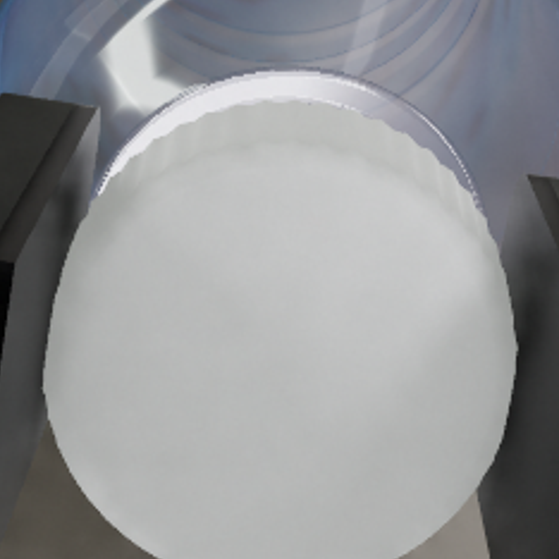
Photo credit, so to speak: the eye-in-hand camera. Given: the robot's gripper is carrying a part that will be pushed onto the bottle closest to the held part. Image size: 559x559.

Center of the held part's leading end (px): x=284, y=315
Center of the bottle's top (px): x=286, y=264
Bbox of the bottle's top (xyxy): [78, 70, 490, 446]
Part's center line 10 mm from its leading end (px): x=281, y=371
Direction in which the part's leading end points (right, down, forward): [-0.05, -0.18, 0.98]
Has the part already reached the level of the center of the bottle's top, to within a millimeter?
No
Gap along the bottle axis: 8.2 mm
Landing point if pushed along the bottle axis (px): x=283, y=264
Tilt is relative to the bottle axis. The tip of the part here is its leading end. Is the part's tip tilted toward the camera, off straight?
No.
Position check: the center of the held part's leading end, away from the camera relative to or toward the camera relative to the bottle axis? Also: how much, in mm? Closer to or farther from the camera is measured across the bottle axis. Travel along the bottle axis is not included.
0.1 mm away
